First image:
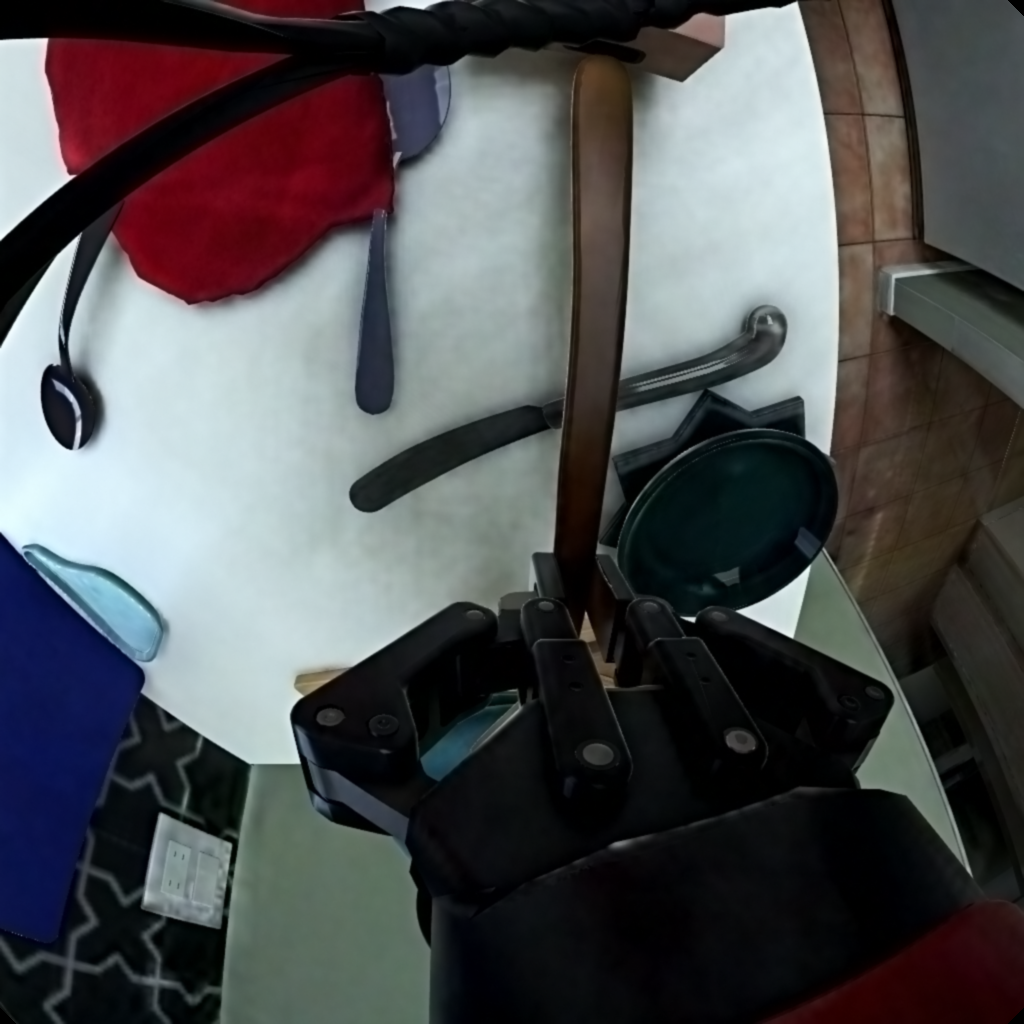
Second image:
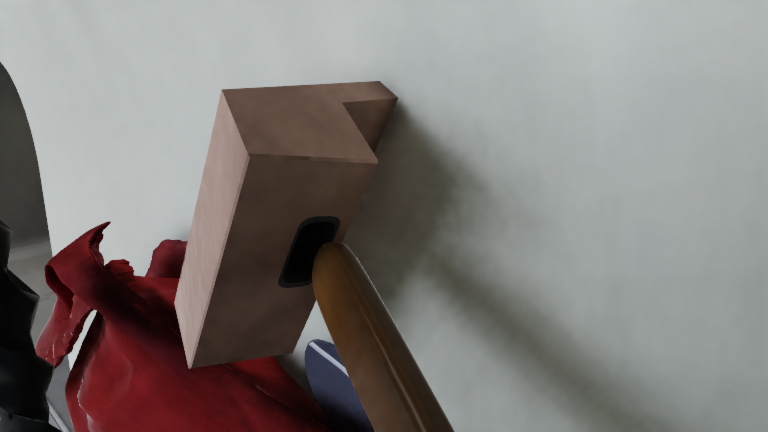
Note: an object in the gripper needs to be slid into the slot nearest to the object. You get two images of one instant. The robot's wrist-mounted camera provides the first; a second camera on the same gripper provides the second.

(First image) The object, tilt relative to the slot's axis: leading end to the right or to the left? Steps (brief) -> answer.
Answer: Leading end at (603, 56)
50 mm back along its center line: (598, 197)
If it were straight, that would be at (586, 197)
The difference has a component of 12.4 px to the right
At about 3.47 px/mm, that's 12.4 / 3.47 = 3.6 mm
Its back end leans asin(3.6 / 50) = 4° that way, so its leading end points to the left
Answer: left
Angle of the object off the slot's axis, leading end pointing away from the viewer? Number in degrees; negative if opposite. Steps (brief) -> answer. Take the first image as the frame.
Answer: If it were straight, the object would be seen about 60° from end-on
It's seen about 59° from end-on
Its back end leans 60 - 59 = 1° toward the viewer, so its leading end points away from the viewer
Answer: +1
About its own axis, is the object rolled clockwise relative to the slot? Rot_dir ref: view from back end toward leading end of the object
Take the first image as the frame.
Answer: no
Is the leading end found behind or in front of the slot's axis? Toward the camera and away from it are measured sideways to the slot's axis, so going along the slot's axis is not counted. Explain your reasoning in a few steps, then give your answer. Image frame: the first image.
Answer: The first image: leading end at (603, 56), slot at (604, 49)
The second image: leading end at (323, 253), slot at (308, 253)
Let g be the gap along the axis, d the offset away from the first image's camera, and s the offset to the right in the first image
s ≈ 0.1 mm
In the first image it looks 2.7 mm out along the axis: 0.86 g + 0.51 d = 2.7
In the second image it looks 3.3 mm across the axis (right is positive): 0.94 d + 0.35 s = 3.3
Solving: g = 1.1 mm, d = 3.5 mm
Answer: behind
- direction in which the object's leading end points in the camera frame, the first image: [0.05, -0.92, -0.39]
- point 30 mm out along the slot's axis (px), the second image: (353, 357)
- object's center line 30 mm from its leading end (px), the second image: (370, 351)
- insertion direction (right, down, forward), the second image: [-0.40, -0.68, 0.61]
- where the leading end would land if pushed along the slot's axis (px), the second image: (322, 250)
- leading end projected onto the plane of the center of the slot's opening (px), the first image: (603, 54)
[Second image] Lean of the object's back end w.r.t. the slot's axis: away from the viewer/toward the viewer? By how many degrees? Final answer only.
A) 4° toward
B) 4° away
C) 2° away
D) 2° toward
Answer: A
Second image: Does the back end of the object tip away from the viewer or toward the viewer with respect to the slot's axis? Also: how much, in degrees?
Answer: toward, 4°
